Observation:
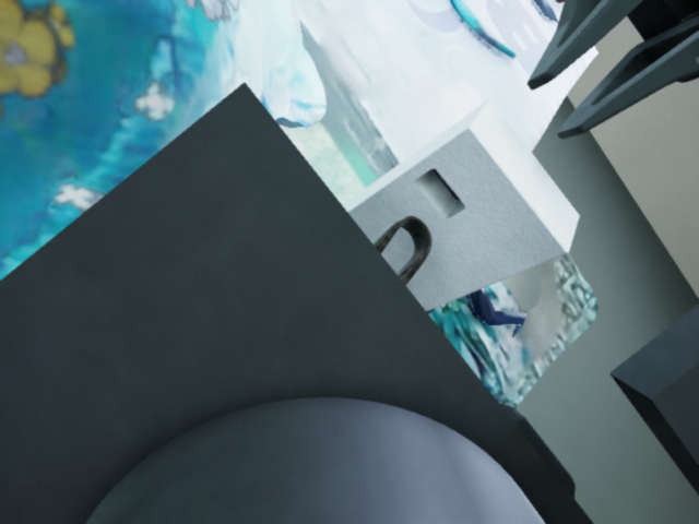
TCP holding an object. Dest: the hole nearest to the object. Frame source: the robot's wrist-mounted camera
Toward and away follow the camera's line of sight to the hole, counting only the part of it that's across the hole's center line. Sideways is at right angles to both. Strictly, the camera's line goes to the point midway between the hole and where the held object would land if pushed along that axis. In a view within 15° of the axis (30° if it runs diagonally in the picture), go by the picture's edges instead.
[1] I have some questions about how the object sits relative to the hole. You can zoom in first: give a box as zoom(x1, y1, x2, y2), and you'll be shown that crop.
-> zoom(350, 130, 510, 290)
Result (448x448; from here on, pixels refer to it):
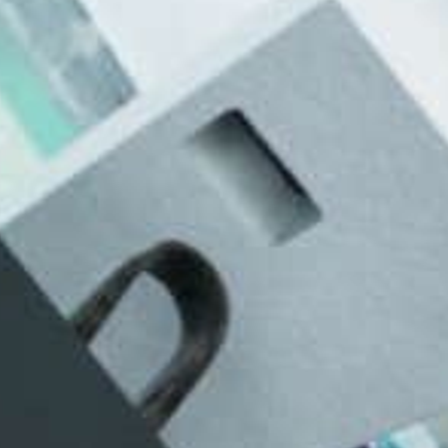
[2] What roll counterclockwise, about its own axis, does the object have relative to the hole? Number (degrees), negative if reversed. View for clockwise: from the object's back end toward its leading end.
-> -2
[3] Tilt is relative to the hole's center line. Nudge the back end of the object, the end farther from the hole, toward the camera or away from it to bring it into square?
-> Toward the camera
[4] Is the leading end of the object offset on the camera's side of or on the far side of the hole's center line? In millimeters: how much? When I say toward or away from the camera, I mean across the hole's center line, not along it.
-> 0.6 mm to the far side
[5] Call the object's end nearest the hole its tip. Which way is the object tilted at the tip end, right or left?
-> Right
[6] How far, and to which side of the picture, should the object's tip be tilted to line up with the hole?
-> 5° to the left
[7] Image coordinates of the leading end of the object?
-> (193, 274)
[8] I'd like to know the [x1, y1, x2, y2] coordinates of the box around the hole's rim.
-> [177, 104, 327, 252]
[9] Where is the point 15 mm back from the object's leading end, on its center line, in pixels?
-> (139, 337)
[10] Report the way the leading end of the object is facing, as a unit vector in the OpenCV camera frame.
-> [0.54, -0.57, 0.62]
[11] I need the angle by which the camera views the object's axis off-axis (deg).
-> 44
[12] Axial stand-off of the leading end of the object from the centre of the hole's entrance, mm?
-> 24.3 mm
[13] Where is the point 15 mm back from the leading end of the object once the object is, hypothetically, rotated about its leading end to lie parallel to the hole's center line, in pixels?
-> (150, 336)
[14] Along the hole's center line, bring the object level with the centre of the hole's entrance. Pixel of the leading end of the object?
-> (253, 185)
